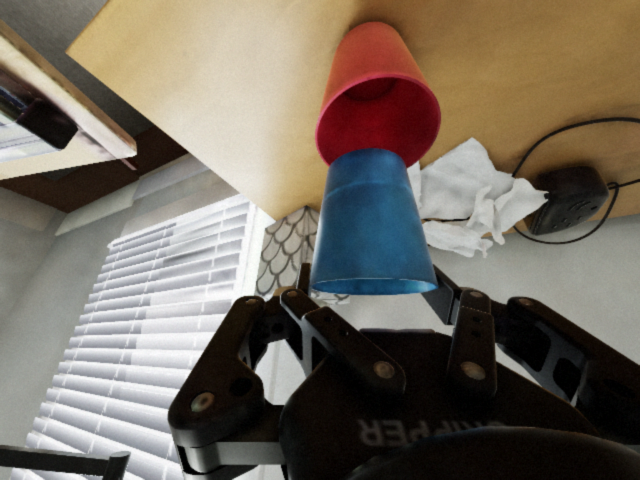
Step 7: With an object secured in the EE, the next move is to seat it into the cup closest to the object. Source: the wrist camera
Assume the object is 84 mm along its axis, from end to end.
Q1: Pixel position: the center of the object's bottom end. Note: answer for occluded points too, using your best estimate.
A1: [365, 174]
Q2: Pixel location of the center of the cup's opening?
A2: [374, 138]
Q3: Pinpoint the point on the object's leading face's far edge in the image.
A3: [367, 193]
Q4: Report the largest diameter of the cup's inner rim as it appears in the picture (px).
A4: 125 px
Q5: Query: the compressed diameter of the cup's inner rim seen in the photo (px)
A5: 96 px
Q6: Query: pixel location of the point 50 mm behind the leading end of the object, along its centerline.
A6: [367, 238]
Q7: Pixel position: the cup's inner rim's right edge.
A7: [437, 128]
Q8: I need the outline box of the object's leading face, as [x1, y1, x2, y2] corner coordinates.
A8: [327, 147, 405, 193]
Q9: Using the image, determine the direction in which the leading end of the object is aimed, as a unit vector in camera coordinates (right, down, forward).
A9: [0.03, -0.95, 0.33]
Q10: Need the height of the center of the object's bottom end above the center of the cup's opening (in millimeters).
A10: 4 mm
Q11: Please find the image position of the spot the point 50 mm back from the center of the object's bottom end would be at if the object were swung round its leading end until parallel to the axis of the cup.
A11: [369, 233]
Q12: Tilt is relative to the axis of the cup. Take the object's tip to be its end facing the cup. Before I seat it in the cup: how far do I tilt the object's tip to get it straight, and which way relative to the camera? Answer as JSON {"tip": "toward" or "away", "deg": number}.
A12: {"tip": "away", "deg": 8}
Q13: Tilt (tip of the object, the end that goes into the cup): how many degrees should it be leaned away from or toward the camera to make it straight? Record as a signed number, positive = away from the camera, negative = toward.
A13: 8°
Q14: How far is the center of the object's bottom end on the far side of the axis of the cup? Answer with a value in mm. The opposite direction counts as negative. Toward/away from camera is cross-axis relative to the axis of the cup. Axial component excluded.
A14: 26
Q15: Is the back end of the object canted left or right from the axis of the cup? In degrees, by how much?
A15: Left, 1°
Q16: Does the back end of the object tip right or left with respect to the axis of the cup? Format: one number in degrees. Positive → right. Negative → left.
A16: -1
